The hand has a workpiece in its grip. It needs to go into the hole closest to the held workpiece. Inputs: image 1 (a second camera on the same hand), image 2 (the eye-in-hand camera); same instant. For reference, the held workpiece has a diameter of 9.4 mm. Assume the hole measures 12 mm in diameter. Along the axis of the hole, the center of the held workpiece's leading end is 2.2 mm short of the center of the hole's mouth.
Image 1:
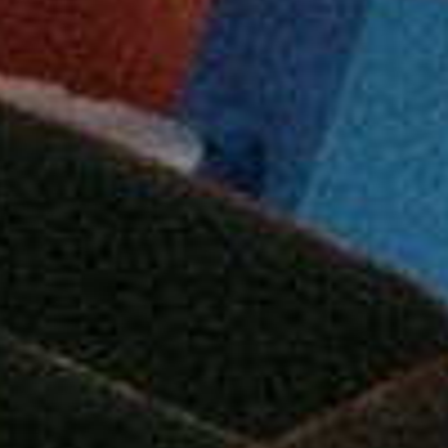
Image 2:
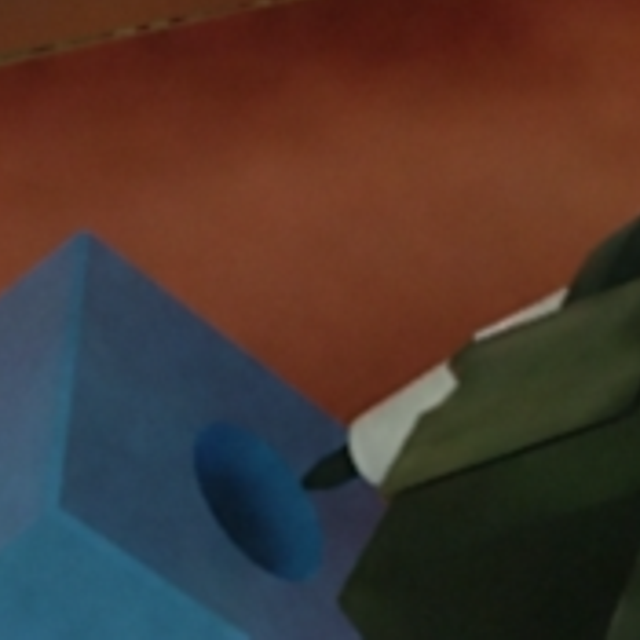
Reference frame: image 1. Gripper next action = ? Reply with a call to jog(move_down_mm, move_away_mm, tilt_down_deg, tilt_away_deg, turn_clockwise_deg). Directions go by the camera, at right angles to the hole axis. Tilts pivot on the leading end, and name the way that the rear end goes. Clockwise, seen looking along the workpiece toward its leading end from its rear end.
jog(1.9, 0.1, 2, 13, 0)
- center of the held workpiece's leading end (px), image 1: [218, 150]
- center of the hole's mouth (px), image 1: [234, 169]
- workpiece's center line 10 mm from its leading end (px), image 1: [152, 144]
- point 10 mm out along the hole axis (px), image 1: [156, 165]
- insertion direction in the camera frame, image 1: [0.85, 0.02, 0.53]
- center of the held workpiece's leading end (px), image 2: [304, 484]
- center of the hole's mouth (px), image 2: [259, 500]
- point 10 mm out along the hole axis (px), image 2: [379, 402]
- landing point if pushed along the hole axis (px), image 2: [278, 506]
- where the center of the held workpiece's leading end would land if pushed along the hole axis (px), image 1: [235, 151]
